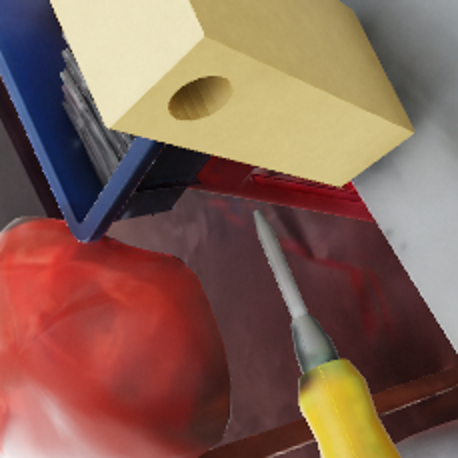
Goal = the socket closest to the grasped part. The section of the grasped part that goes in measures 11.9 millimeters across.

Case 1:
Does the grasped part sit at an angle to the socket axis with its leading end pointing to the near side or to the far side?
far side
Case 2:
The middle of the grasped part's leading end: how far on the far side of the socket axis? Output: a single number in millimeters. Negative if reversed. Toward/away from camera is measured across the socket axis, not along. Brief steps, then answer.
Leading end at (257, 211), socket at (201, 99)
Gap along the axis ≈ 26.4 mm
Pushed straight in, it lands at (208, 107)
Its miss has a component of 10.3 px to the far side
Scale that way ≈ 2.58 px/mm
Offset = 10.3 / 2.58 = 4.0 mm
So: 4.0
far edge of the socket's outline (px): (208, 115)
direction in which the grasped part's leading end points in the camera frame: [-0.38, -0.89, 0.23]
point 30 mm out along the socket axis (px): (258, 221)
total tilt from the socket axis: 6°
